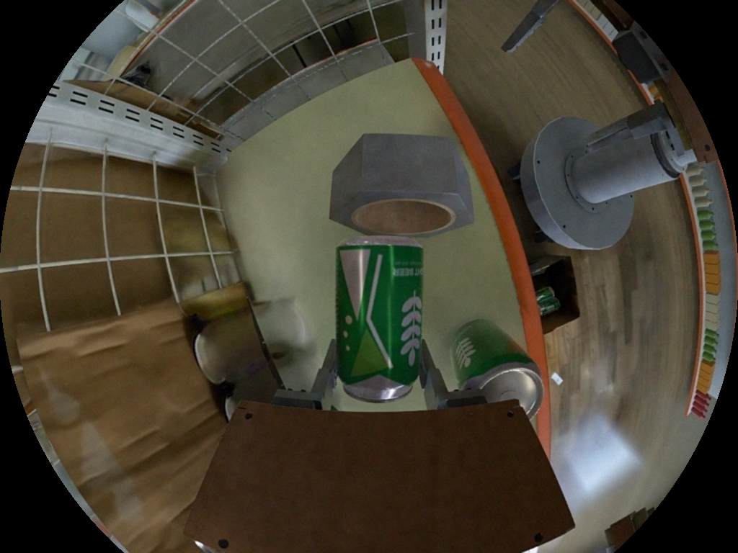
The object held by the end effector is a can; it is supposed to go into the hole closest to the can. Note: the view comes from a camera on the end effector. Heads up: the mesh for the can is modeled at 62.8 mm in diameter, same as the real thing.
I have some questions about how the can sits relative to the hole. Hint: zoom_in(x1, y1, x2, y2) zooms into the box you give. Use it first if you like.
zoom_in(270, 140, 570, 440)
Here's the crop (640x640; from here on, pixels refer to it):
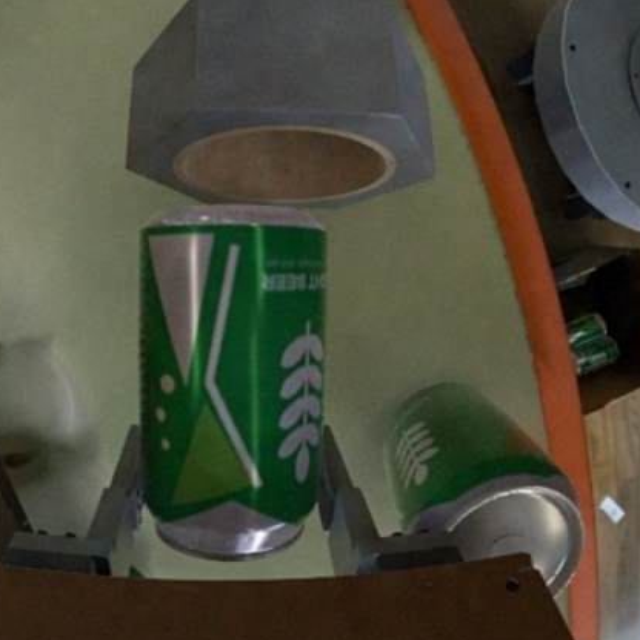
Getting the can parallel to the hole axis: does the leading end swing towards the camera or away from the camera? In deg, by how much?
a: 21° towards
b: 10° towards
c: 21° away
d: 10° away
d
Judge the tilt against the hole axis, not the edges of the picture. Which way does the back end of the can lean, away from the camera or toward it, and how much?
Away from the camera, 10 degrees.
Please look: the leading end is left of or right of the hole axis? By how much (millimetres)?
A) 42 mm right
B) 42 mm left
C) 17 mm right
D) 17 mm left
D
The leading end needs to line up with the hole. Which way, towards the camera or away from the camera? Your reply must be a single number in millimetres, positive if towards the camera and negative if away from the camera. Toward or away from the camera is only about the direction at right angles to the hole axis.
10
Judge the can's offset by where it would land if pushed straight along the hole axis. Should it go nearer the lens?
Yes
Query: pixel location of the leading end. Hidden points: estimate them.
(233, 212)
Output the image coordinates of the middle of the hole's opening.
(284, 171)
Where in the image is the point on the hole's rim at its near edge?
(290, 130)
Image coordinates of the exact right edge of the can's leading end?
(311, 212)
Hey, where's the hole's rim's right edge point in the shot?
(384, 173)
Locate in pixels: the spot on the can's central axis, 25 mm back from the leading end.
(232, 287)
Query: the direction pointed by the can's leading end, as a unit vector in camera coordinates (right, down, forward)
[0.01, -1.00, -0.05]
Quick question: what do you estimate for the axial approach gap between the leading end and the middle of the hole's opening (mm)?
11
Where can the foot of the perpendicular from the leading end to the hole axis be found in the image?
(284, 204)
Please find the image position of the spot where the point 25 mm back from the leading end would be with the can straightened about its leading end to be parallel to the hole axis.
(231, 287)
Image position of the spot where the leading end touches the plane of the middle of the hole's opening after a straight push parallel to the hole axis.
(233, 180)
